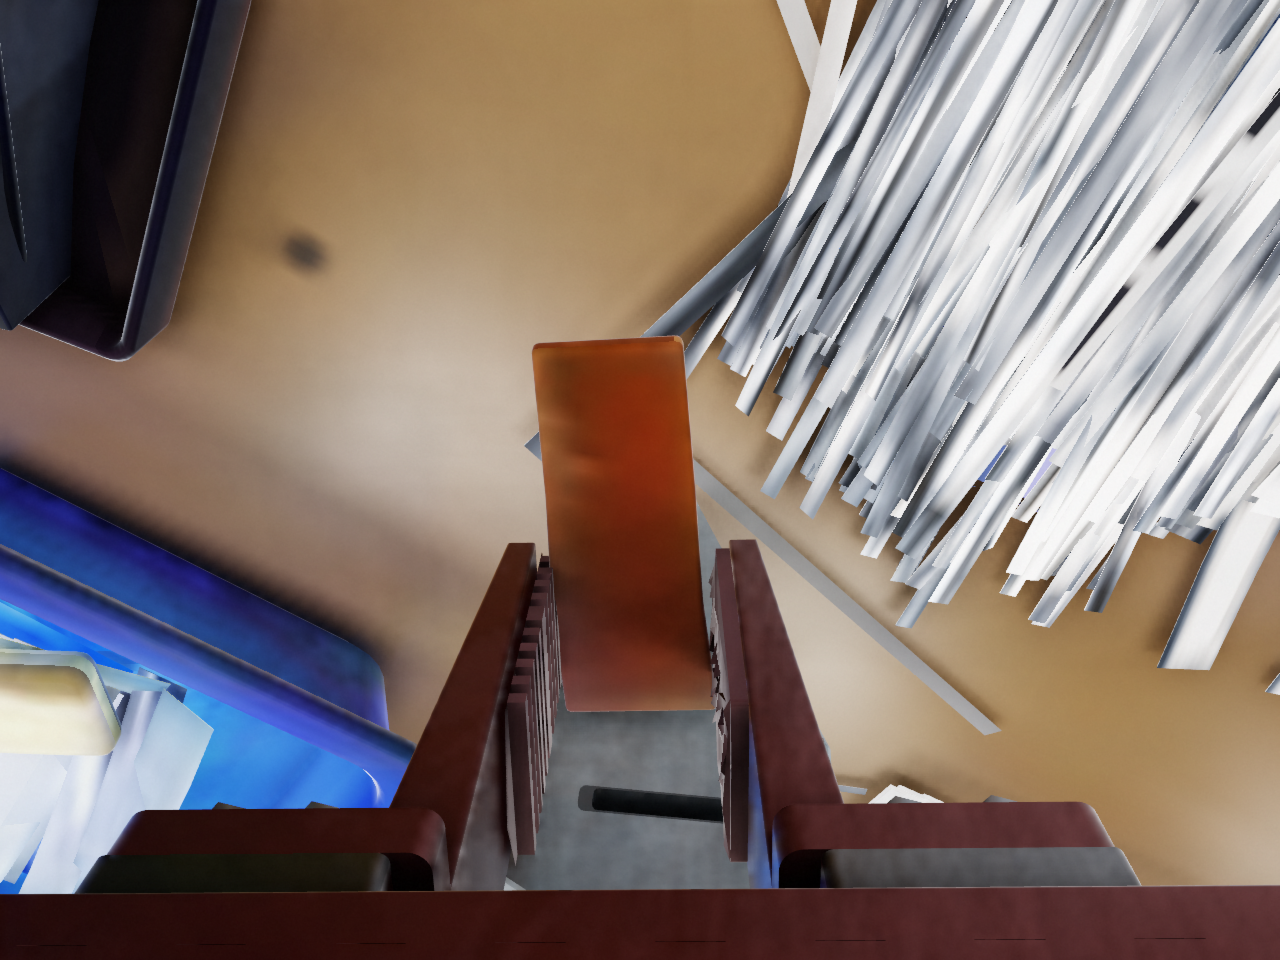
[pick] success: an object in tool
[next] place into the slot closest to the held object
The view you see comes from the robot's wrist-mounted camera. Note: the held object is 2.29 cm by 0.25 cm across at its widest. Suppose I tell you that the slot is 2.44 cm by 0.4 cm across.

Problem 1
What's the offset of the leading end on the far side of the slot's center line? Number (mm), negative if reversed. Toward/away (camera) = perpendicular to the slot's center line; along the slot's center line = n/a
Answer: 8.6
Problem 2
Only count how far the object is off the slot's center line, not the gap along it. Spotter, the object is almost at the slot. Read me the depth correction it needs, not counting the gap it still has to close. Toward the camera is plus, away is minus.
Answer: +8.6 mm
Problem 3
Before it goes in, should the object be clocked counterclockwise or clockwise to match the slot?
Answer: clockwise
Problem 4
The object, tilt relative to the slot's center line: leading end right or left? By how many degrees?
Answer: 7° right
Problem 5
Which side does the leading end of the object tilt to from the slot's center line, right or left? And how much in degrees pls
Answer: 7° right
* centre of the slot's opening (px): (672, 805)
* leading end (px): (641, 706)
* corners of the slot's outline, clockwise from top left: (593, 787), (752, 802), (752, 824), (591, 809)
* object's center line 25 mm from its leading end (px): (629, 586)
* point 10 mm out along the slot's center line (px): (677, 764)
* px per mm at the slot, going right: 6.6
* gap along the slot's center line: 11.7 mm
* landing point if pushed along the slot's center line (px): (636, 756)
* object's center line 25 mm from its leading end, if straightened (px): (653, 587)
